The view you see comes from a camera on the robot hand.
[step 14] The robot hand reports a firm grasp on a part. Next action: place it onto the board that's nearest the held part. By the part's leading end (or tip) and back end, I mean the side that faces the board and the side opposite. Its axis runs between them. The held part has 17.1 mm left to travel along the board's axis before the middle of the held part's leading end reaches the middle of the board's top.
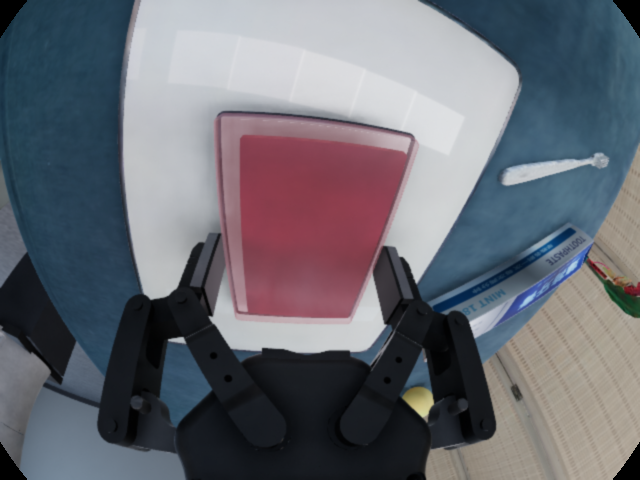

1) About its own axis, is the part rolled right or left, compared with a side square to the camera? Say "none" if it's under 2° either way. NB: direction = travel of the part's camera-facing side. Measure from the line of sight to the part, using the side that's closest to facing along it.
right
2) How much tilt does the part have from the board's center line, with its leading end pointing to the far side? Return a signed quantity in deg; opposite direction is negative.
-2
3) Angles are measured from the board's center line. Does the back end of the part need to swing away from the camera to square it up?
No
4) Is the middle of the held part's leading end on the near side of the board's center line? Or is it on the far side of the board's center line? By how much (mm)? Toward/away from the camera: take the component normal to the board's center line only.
near side, 1.3 mm
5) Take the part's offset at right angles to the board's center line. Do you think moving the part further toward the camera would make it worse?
Yes
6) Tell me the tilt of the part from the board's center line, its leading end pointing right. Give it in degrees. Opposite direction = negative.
6
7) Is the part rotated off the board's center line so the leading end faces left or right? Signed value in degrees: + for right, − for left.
6
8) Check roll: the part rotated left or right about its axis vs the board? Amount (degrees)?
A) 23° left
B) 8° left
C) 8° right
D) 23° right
B
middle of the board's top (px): (300, 229)
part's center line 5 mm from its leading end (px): (302, 252)
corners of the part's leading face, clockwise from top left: (216, 110), (416, 134), (350, 318), (234, 312)
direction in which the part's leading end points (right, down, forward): [-0.06, -0.64, 0.77]
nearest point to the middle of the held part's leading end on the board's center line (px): (303, 247)
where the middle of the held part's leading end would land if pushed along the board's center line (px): (299, 228)
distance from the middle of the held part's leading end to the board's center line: 1.3 mm
